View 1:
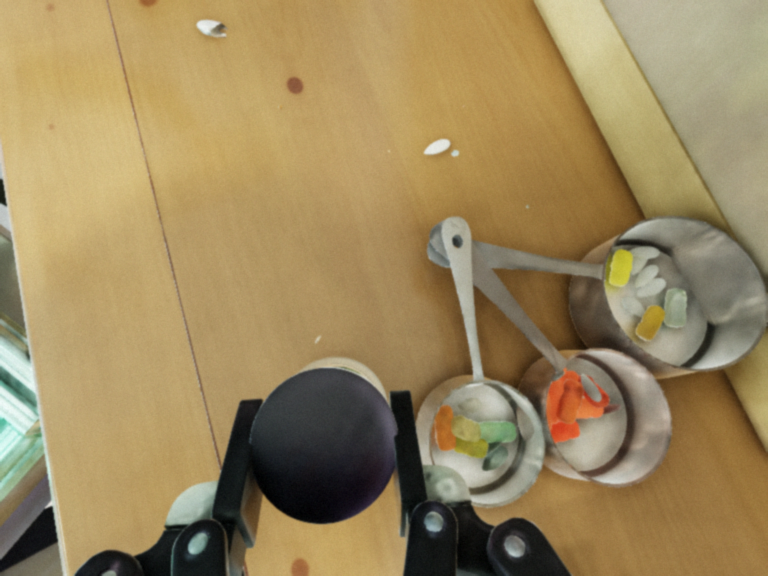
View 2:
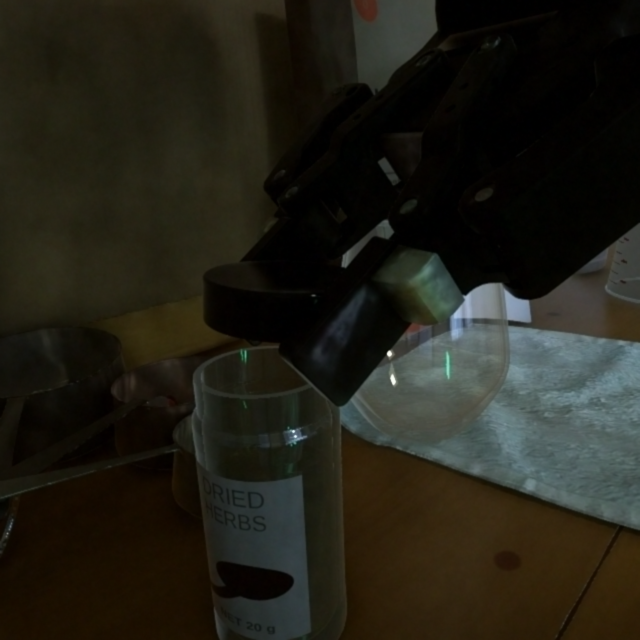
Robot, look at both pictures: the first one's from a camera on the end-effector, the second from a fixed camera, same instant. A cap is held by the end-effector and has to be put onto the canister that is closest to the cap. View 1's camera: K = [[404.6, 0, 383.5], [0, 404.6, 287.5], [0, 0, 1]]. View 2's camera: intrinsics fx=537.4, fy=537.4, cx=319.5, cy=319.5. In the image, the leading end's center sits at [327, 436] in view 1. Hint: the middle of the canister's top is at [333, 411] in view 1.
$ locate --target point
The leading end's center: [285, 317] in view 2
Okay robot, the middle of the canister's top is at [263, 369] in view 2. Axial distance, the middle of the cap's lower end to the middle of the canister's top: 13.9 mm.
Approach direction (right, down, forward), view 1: [-0.08, 0.25, 0.96]
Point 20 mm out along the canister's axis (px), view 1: [331, 414]
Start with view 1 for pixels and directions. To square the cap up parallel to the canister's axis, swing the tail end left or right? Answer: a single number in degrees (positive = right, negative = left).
+2
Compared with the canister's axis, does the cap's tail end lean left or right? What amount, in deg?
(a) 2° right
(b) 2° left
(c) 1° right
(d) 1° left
b
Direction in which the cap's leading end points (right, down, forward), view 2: [-0.04, 0.96, 0.28]
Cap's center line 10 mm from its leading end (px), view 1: [325, 442]
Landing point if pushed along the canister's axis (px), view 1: [329, 432]
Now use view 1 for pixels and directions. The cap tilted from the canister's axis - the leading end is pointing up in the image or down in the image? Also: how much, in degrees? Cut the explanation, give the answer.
Up, 4°
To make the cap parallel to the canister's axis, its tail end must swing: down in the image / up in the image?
Up
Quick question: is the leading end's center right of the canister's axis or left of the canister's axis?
Left
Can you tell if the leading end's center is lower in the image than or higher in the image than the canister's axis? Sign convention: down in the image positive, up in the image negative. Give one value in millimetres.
+7.0
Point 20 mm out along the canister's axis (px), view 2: [258, 299]
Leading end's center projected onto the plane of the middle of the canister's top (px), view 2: [288, 365]
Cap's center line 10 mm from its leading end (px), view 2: [286, 281]
